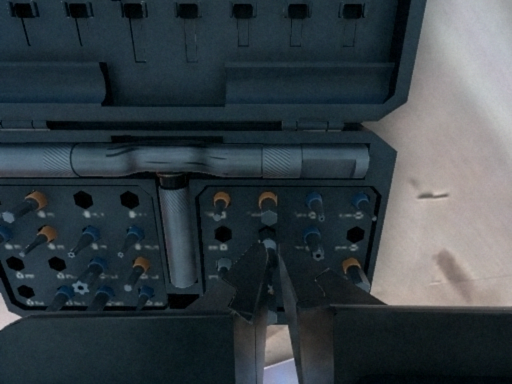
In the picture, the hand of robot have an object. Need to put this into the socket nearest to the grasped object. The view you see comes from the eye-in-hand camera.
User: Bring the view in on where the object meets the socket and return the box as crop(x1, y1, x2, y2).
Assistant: crop(220, 200, 320, 300)
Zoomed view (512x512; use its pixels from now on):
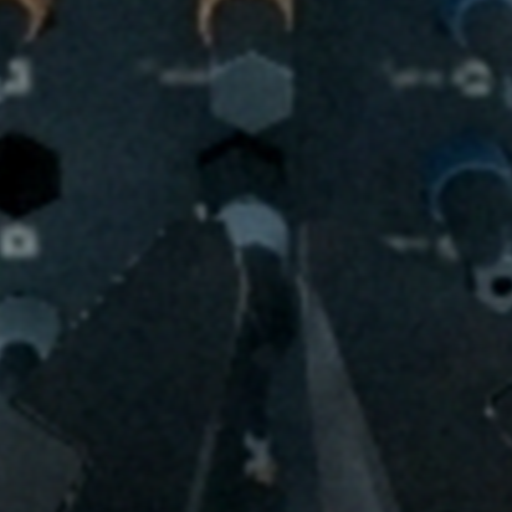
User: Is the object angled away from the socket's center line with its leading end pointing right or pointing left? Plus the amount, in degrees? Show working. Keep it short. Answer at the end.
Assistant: Leading end at (237, 186)
20 mm back along its center line: (258, 312)
If it were straight, that would be at (246, 344)
The difference has a component of 13.6 px right
At about 15.07 px/mm, that's 13.6 / 15.07 = 0.9 mm
Its rear end leans asin(0.9 / 20) = 3° that way, so its leading end points left
Answer: Left, 3 degrees
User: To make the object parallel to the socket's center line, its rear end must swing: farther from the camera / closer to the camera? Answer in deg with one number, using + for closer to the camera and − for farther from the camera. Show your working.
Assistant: Leading end at (237, 186)
20 mm back along its center line: (258, 312)
If it were straight, that would be at (246, 344)
The difference has a component of 29.5 px closer to the camera
At about 12.46 px/mm, that's 29.5 / 12.46 = 2.4 mm
Its rear end leans asin(2.4 / 20) = 7° that way, so its leading end points farther from the camera
Answer: -7
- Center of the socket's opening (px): (241, 176)
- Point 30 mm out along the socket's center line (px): (257, 432)
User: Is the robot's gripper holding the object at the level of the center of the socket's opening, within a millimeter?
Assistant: Yes
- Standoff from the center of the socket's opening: 0.6 mm
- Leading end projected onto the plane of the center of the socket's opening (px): (237, 182)
